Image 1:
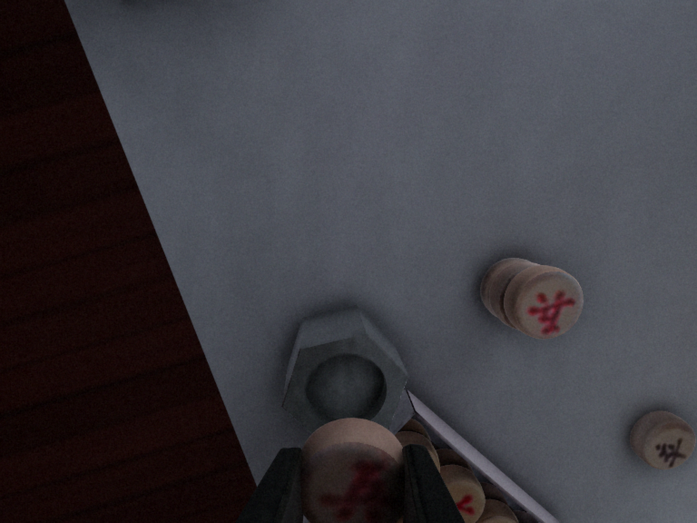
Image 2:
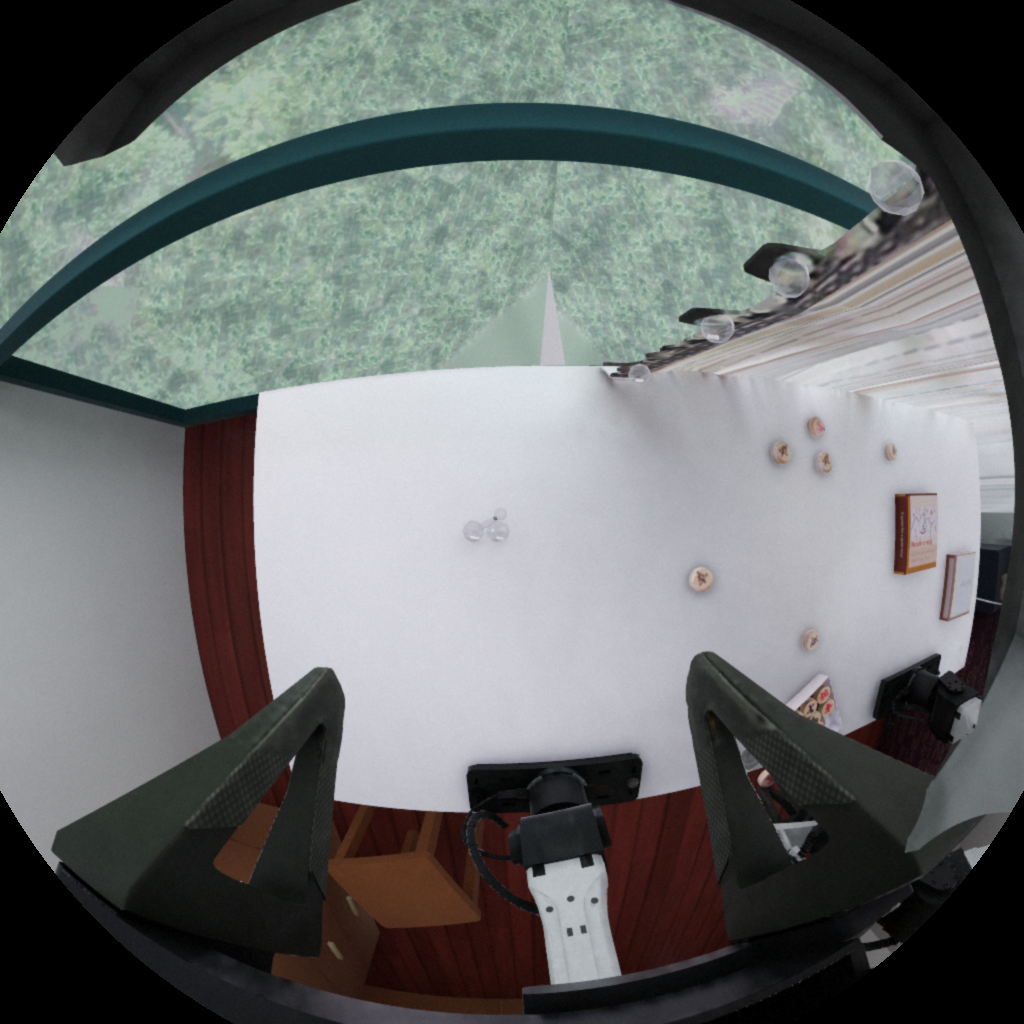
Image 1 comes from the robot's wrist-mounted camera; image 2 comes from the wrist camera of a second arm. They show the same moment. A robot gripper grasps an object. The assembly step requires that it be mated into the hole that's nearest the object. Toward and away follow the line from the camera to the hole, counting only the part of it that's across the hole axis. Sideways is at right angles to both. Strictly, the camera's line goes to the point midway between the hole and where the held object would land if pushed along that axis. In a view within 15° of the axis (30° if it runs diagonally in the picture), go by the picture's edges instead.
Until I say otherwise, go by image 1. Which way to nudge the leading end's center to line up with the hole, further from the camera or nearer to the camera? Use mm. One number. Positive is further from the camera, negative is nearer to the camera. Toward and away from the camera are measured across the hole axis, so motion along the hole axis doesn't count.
6
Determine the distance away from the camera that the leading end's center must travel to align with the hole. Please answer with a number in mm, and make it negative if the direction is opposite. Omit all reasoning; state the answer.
6
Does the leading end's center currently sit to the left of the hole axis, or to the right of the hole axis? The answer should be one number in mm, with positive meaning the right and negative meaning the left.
-1
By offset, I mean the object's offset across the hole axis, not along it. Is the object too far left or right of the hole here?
left
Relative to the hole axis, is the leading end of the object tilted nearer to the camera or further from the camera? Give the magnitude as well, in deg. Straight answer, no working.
1° further
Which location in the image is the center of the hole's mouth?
[345, 391]
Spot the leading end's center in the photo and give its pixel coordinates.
[352, 462]
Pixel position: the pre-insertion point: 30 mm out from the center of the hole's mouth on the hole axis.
[354, 448]
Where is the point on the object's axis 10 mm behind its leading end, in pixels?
[352, 494]
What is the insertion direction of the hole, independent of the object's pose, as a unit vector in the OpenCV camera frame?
[-0.08, -0.21, 0.97]
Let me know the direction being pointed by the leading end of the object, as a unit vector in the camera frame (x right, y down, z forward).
[0.03, -0.20, 0.98]
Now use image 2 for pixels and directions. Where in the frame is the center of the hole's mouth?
[753, 756]
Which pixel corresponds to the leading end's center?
[766, 774]
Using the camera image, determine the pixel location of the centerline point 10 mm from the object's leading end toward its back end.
[770, 779]
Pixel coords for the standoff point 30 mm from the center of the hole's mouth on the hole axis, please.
[765, 767]
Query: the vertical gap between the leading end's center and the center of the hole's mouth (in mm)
43
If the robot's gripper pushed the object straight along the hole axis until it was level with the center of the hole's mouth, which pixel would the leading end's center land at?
[749, 757]
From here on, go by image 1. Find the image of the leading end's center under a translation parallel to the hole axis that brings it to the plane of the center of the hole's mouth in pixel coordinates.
[341, 376]
